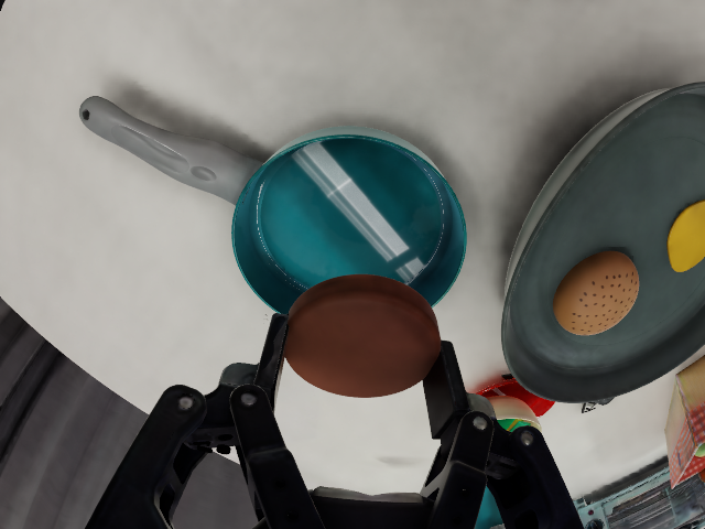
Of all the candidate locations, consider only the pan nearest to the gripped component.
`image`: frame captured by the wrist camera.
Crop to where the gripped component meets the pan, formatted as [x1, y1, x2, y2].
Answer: [120, 50, 560, 490]
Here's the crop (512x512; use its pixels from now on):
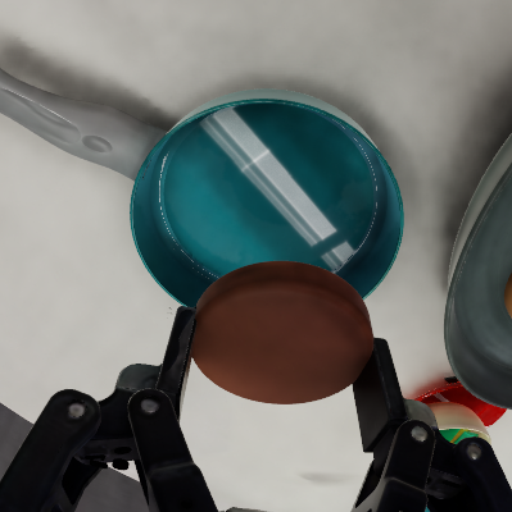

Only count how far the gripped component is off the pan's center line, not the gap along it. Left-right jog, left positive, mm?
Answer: 9 mm

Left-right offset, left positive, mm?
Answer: -9 mm

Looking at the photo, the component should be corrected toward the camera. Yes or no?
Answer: Yes

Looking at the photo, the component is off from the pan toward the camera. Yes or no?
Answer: No
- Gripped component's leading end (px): (282, 328)
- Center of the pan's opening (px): (264, 236)
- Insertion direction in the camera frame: [0.04, -0.59, 0.81]
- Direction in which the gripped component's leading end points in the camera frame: [0.04, -0.59, 0.80]
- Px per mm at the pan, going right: 2.5
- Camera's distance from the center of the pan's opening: 16.7 cm
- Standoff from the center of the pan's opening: 35 mm
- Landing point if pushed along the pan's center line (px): (284, 267)
